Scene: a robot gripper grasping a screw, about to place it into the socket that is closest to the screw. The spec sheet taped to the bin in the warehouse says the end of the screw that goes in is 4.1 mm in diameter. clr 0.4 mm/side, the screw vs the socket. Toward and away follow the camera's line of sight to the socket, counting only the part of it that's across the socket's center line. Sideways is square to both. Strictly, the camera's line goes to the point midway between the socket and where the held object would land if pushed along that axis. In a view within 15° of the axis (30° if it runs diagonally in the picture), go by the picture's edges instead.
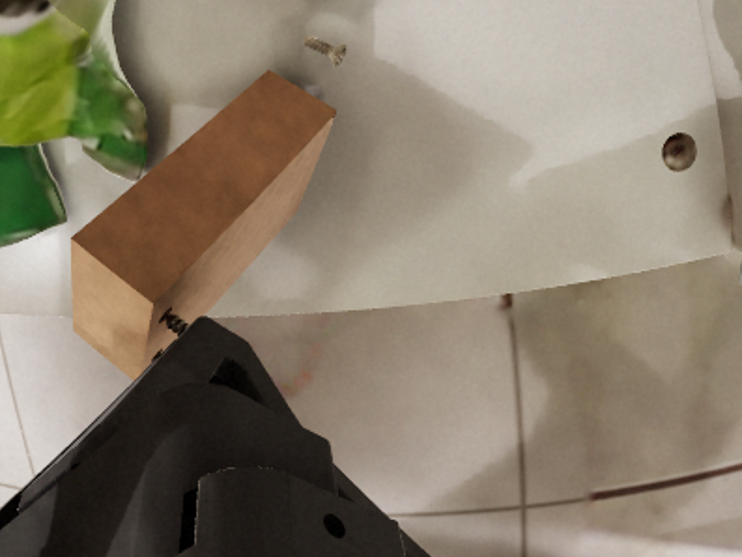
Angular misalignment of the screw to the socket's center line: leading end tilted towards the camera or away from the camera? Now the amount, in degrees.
0°
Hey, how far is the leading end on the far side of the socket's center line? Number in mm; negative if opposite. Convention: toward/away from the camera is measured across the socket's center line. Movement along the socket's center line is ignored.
-1.6
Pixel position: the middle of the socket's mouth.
(165, 315)
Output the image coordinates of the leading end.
(167, 316)
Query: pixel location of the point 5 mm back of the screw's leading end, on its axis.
(183, 329)
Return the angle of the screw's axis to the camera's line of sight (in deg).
77°
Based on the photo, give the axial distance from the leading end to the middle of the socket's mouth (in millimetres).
0.9 mm
